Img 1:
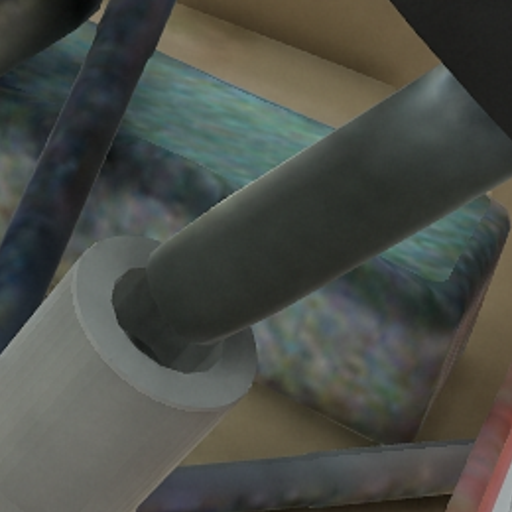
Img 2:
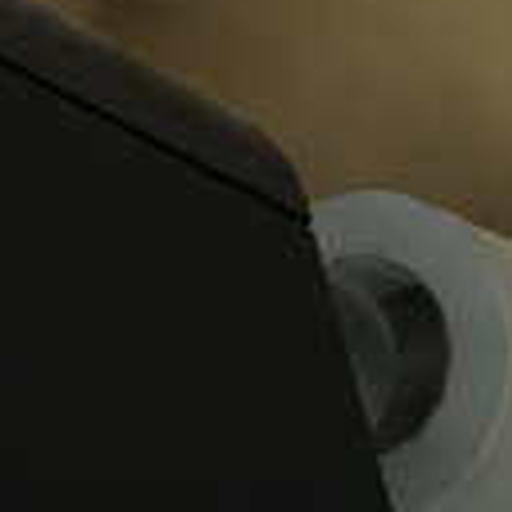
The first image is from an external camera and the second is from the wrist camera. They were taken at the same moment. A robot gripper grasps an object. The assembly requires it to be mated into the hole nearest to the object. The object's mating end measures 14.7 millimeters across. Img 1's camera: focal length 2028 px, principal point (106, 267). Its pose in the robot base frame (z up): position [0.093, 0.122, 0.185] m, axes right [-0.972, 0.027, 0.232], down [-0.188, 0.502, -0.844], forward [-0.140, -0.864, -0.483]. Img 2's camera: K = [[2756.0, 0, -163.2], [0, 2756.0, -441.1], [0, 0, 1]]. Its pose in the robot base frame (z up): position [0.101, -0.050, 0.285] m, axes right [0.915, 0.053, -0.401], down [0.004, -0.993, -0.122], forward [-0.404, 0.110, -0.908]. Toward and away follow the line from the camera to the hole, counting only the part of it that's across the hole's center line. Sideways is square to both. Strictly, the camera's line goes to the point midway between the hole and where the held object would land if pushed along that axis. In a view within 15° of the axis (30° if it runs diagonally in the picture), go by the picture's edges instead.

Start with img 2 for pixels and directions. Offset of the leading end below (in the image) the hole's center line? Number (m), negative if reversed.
0.002

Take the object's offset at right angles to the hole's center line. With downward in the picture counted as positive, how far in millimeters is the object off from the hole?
+2 mm

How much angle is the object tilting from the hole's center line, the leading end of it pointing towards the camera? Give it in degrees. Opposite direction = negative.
15.0

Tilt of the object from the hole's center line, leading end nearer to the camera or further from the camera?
Nearer
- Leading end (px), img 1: (177, 300)
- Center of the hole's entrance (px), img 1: (168, 319)
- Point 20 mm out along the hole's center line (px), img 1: (258, 217)
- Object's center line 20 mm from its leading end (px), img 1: (301, 225)
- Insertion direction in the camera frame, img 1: [-0.50, 0.60, 0.63]
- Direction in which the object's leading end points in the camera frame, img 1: [-0.70, 0.44, 0.56]
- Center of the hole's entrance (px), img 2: (358, 354)
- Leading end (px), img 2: (343, 376)
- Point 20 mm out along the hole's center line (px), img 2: (227, 308)
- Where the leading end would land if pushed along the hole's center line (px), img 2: (353, 380)
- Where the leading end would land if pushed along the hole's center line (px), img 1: (170, 308)
